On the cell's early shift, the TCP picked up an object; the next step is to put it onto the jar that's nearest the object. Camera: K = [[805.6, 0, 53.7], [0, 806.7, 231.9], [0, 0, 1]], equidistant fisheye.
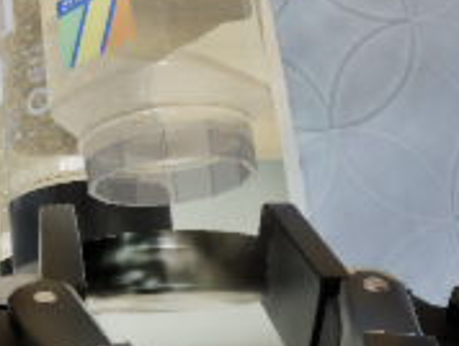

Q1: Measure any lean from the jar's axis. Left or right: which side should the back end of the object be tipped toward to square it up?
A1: Right
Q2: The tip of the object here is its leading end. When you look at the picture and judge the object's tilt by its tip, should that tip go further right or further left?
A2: The tip should go further left.
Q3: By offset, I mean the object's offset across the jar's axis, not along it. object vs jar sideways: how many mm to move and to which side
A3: 3.0 mm, right
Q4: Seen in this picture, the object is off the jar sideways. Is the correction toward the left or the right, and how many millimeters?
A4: Toward the right, 3.0 mm
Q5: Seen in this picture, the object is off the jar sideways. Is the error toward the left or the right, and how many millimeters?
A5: Toward the left, 3.0 mm
